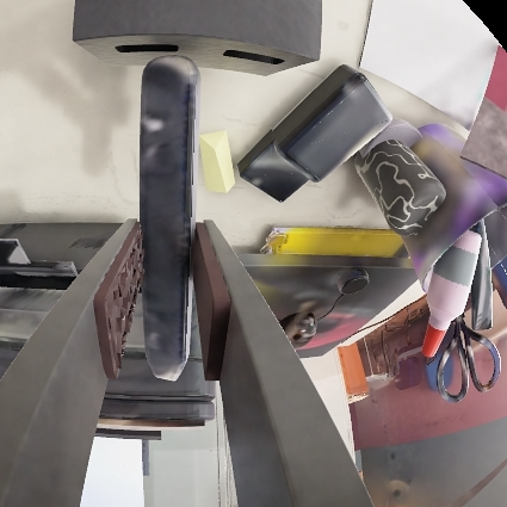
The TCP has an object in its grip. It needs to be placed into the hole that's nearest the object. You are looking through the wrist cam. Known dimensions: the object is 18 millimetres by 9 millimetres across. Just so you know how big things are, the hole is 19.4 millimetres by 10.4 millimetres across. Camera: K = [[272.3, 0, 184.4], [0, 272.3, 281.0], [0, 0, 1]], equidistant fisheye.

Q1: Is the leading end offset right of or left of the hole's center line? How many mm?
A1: Right, 8.1 mm

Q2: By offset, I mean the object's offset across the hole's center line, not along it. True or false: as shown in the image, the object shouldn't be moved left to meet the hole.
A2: False

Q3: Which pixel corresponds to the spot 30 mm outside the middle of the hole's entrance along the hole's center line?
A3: [144, 135]

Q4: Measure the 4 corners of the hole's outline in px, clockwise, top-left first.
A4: [113, 46], [178, 44], [177, 52], [119, 52]

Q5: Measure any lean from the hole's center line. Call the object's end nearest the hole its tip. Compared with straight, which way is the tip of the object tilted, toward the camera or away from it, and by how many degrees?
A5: Away from the camera, 10°

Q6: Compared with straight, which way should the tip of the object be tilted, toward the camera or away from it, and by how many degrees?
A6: Toward the camera, 10°

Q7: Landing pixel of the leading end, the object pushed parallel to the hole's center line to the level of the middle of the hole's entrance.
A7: [172, 50]

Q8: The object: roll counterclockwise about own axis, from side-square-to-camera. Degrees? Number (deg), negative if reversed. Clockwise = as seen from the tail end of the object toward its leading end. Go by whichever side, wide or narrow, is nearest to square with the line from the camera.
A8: 17

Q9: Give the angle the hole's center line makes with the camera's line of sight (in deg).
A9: 76 deg

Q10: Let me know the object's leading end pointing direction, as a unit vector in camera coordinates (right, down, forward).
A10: [0.03, -0.91, -0.42]

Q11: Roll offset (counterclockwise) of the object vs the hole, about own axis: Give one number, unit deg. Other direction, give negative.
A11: 17

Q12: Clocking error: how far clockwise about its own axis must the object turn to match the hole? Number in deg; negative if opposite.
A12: 17

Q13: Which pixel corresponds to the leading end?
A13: [172, 58]

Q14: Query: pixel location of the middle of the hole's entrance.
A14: [147, 48]

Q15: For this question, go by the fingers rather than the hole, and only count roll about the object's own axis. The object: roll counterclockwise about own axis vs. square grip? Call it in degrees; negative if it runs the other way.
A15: 15

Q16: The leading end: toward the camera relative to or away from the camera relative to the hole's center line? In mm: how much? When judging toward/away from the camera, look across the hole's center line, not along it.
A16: Away, 1.8 mm

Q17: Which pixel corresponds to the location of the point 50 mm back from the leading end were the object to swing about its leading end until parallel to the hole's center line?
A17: [166, 198]
